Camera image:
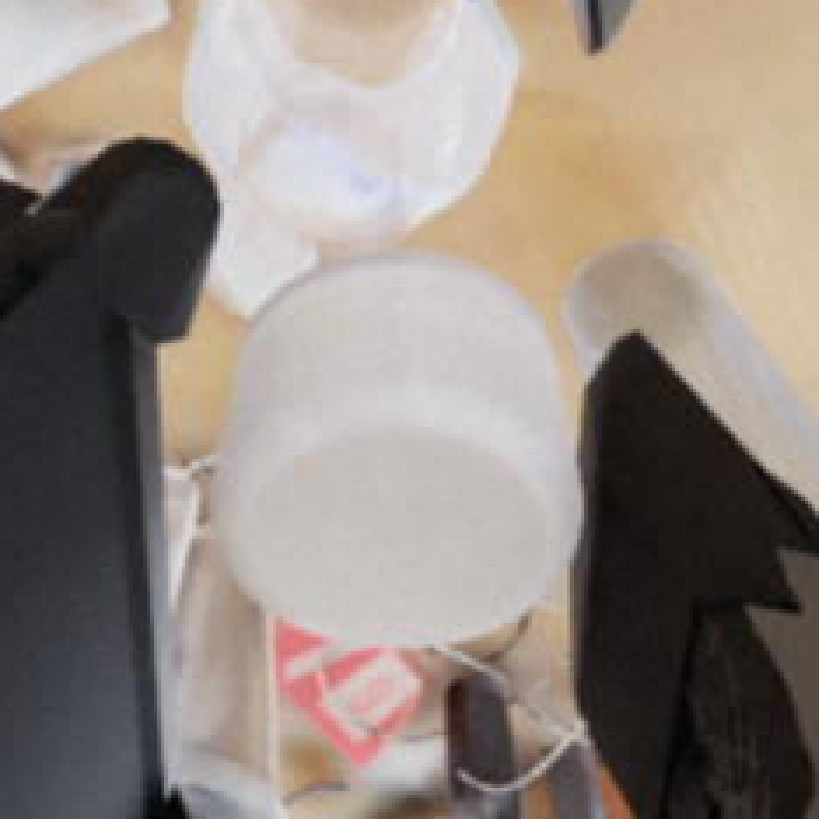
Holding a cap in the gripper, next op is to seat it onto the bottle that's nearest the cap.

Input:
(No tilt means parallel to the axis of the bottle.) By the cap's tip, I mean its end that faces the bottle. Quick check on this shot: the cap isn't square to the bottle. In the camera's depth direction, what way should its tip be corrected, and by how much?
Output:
Away from the camera, 4°
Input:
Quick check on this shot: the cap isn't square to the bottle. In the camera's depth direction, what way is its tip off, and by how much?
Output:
Toward the camera, 4°
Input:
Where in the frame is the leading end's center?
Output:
[395, 377]
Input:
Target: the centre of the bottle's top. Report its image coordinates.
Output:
[318, 206]
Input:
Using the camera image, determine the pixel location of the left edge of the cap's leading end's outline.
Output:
[236, 367]
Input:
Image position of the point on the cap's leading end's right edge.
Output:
[553, 387]
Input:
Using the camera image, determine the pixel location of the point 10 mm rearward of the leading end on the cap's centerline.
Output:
[395, 463]
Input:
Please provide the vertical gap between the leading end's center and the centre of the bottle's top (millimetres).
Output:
34.5
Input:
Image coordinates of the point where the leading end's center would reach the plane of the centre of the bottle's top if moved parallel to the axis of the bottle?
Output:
[391, 205]
